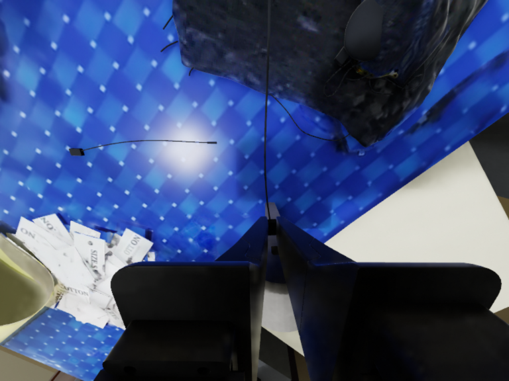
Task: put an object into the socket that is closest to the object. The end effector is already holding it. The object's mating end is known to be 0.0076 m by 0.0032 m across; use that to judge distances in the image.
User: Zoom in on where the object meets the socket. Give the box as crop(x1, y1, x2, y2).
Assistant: crop(210, 180, 310, 280)
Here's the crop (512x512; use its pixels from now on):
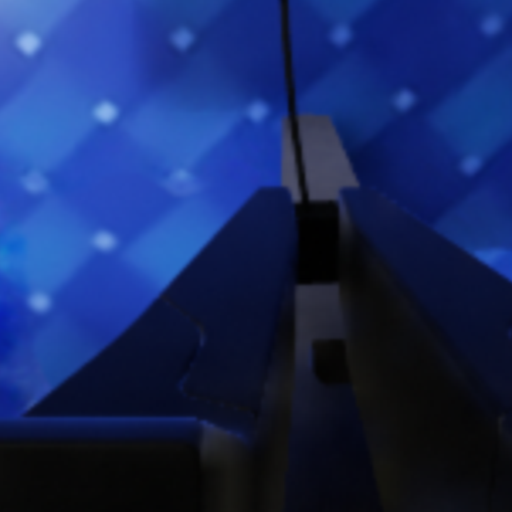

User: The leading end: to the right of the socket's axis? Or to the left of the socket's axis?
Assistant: left

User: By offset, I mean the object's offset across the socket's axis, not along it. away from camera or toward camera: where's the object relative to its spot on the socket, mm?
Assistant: away from camera, 2.5 mm

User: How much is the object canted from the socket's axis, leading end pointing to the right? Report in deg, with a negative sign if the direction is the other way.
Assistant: -3.7

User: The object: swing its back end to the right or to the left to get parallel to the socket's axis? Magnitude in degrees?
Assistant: 3.7 degrees left

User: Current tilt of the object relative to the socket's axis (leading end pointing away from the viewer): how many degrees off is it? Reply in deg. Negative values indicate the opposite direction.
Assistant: 8.1

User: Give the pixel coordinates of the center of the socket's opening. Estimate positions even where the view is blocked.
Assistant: (356, 359)

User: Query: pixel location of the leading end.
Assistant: (312, 277)

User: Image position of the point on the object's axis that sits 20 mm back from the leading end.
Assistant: (317, 148)

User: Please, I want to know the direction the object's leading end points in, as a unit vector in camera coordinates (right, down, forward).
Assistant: [0.02, 0.88, 0.48]

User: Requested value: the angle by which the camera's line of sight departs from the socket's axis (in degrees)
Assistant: 50.0

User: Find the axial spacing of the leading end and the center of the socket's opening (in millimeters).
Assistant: 10.8

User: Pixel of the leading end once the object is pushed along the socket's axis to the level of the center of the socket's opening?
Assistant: (315, 346)
